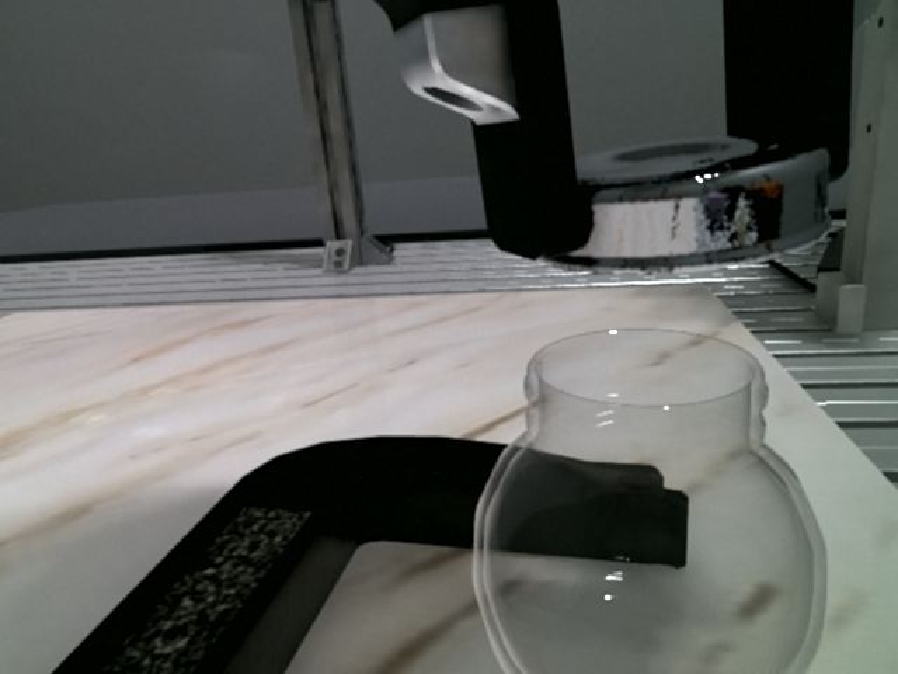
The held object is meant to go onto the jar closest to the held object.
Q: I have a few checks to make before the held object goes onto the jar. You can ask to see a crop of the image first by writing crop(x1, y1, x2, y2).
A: crop(378, 50, 898, 570)
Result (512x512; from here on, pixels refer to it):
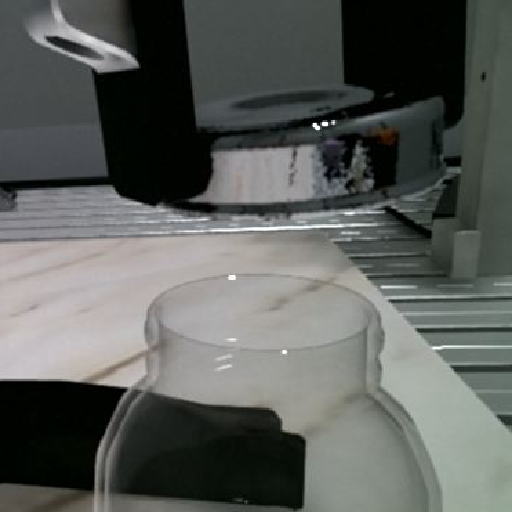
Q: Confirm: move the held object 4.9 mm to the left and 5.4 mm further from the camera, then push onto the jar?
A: Not yet. Tilt the held object's top 3.3° to the right and 2.9° further from the camera, pivoting on its bottom. Then make that move, and push it straight on.
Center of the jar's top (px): [258, 307]
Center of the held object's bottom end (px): [286, 182]
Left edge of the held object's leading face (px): [149, 193]
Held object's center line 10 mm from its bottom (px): [284, 128]
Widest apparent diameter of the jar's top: 235 px
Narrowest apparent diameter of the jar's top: 80 px
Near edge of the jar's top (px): [255, 354]
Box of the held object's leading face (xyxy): [148, 152, 446, 222]
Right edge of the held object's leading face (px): [443, 169]
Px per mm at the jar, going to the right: 4.9
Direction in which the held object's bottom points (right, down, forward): [0.15, 0.93, 0.33]
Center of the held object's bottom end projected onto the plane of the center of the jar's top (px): [283, 317]
